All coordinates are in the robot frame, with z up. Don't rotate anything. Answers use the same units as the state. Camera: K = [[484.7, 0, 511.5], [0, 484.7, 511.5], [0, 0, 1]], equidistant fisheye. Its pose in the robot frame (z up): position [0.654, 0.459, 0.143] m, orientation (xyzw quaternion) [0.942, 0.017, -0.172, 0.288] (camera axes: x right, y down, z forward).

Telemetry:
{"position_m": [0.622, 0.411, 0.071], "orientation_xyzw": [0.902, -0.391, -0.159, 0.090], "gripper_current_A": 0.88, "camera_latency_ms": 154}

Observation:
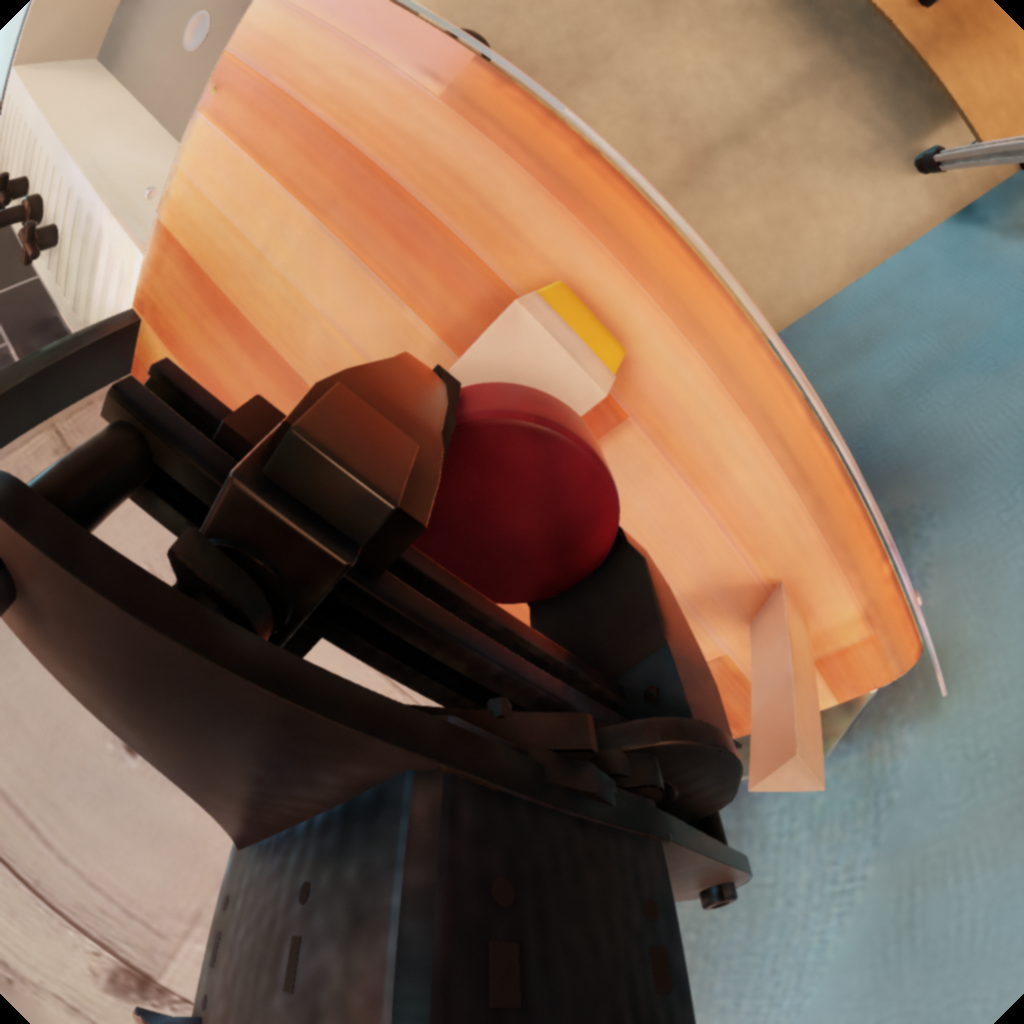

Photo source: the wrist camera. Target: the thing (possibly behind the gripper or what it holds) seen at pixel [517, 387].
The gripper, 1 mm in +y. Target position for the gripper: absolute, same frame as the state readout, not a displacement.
[0.622, 0.412, 0.071]
